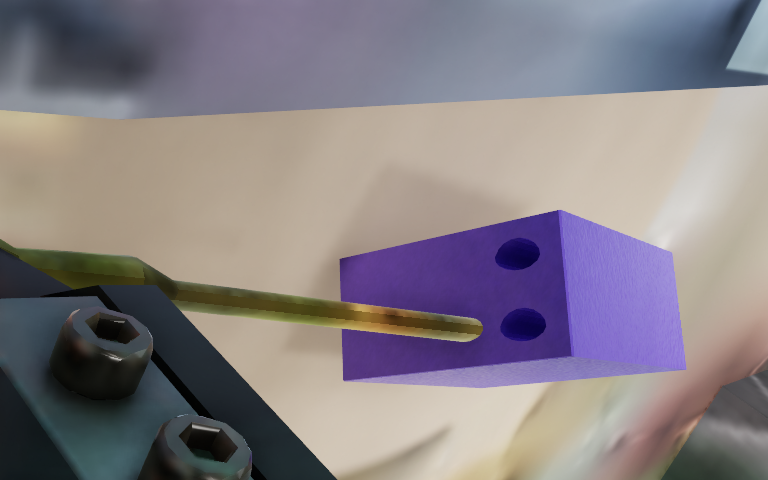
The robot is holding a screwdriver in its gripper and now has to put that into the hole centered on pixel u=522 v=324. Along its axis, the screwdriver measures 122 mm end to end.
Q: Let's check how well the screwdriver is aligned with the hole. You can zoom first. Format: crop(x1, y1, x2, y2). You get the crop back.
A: crop(280, 100, 660, 480)
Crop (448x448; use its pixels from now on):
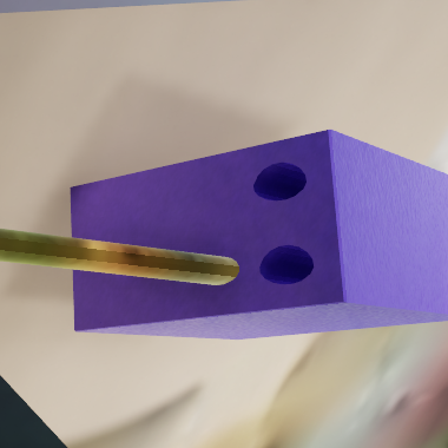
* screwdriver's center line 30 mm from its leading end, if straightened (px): [54, 247]
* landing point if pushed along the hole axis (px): [308, 283]
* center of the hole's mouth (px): [285, 264]

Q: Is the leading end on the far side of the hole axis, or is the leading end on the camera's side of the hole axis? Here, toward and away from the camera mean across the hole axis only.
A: camera's side

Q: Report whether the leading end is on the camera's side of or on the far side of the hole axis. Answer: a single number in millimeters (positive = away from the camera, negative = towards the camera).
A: -3.9
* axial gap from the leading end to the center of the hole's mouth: 21.3 mm

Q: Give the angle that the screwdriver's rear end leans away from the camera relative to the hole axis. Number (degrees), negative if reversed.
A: 12

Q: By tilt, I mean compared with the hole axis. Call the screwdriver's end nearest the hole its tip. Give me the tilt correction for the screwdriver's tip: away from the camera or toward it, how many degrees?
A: Away from the camera, 12°
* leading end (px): [222, 271]
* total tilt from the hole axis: 12°
